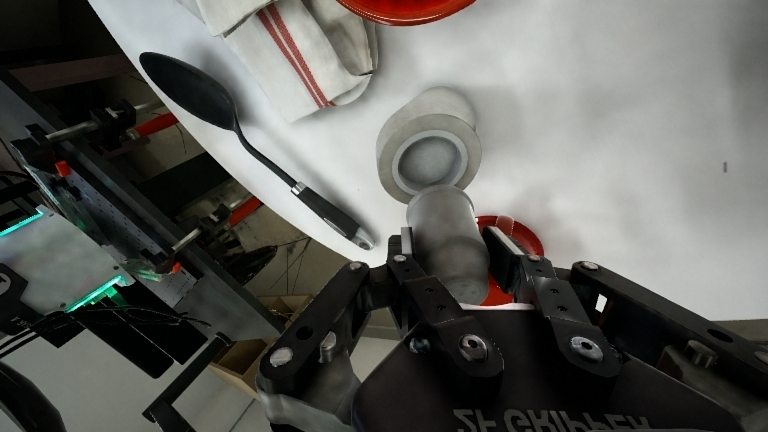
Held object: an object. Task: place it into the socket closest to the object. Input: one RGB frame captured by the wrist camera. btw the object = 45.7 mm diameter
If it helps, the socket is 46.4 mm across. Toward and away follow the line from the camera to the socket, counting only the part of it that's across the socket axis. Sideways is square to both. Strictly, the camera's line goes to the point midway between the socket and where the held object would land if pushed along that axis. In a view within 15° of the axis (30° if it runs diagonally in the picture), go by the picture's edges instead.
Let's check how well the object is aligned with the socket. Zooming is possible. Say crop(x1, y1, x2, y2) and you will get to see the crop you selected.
crop(320, 90, 610, 380)
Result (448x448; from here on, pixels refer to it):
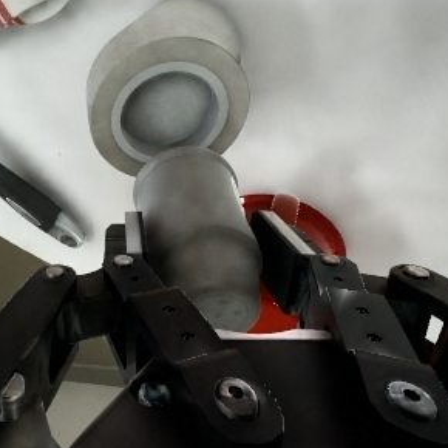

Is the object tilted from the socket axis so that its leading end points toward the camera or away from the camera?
Away

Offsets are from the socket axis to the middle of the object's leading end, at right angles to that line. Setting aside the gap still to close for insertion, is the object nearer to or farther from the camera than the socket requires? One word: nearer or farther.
farther

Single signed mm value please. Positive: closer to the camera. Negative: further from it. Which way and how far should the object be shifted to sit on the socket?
19

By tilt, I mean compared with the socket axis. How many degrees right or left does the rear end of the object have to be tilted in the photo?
3.2° right.

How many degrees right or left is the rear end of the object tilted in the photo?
3.2° left.
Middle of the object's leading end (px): (184, 190)
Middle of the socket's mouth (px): (169, 117)
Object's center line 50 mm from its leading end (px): (203, 268)
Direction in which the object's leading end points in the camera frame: [0.04, -0.55, 0.83]
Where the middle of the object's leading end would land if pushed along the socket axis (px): (170, 152)
